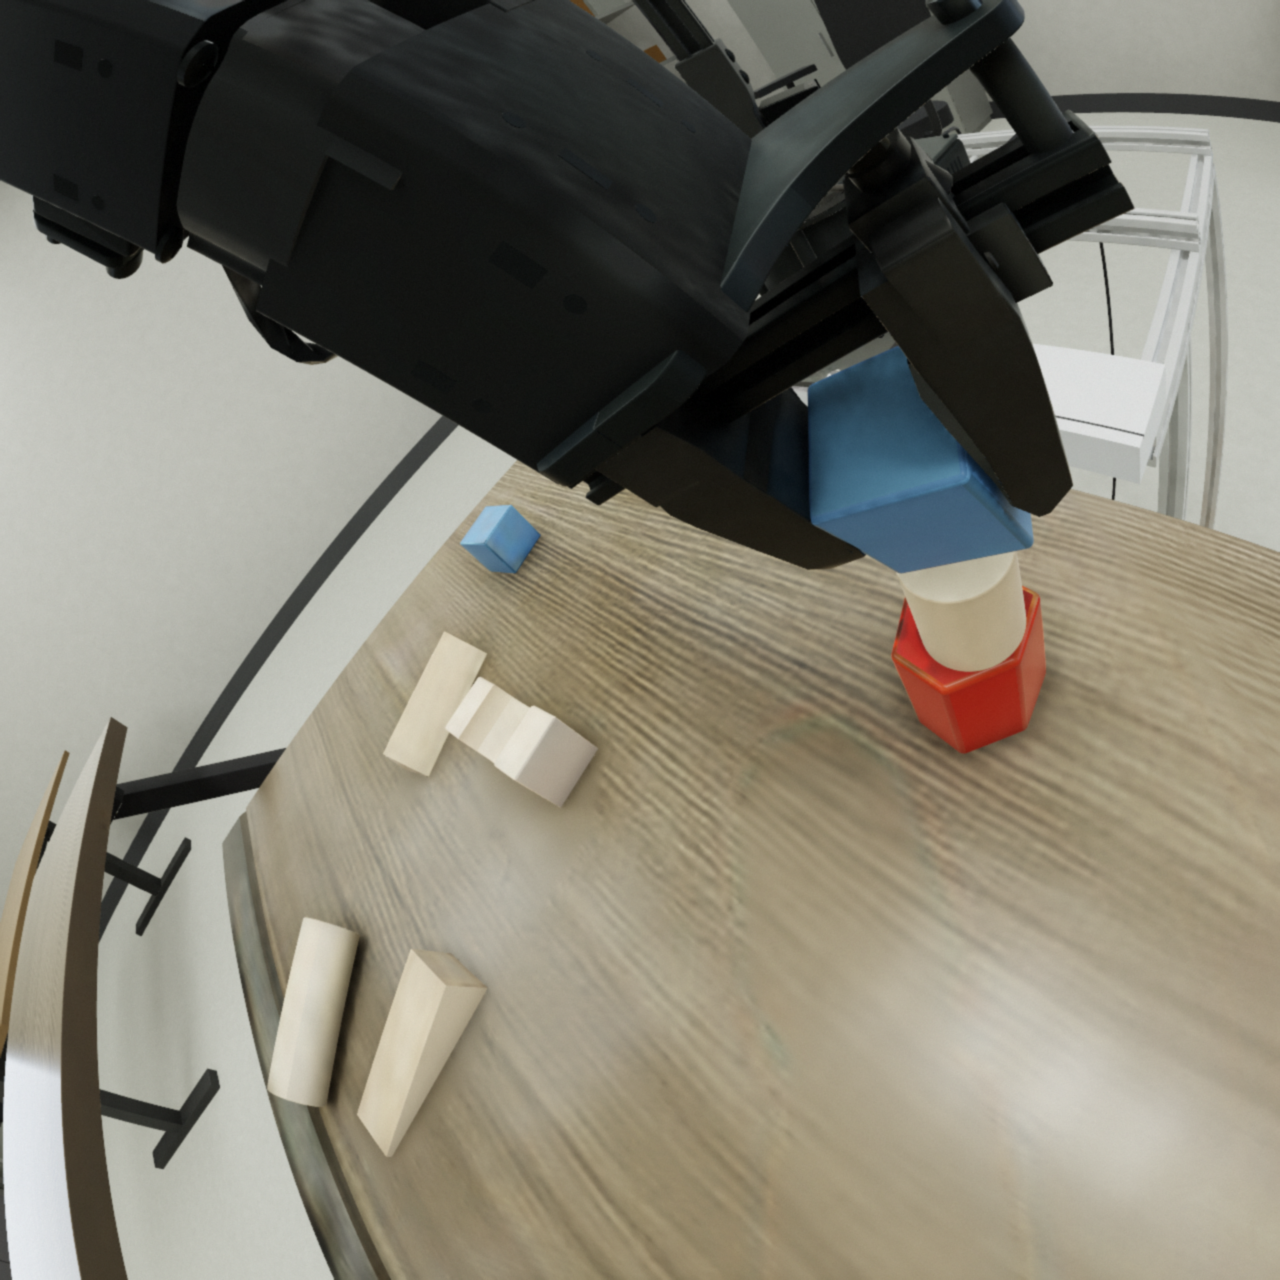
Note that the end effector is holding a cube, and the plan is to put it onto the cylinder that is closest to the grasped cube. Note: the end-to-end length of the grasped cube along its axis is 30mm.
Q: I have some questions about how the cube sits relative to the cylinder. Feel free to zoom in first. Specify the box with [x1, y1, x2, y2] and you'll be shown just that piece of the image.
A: [770, 260, 1210, 700]
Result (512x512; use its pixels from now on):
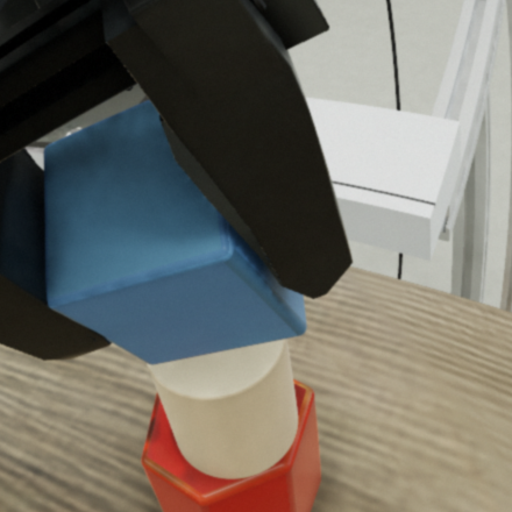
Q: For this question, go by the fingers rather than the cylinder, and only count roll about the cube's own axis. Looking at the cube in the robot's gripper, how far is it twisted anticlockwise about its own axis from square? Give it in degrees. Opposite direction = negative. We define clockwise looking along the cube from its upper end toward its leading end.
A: -6
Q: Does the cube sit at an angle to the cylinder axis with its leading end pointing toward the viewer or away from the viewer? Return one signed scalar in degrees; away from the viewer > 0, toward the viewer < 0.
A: 16
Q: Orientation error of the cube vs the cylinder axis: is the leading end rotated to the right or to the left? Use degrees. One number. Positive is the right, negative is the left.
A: 19
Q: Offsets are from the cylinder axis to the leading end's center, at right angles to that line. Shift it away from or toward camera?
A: Away
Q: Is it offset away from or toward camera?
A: Toward
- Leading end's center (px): (219, 272)
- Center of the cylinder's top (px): (213, 336)
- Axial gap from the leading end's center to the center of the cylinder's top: 22.0 mm
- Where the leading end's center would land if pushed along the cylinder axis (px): (241, 356)
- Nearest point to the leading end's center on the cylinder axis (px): (188, 254)
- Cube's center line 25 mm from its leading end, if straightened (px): (181, 151)
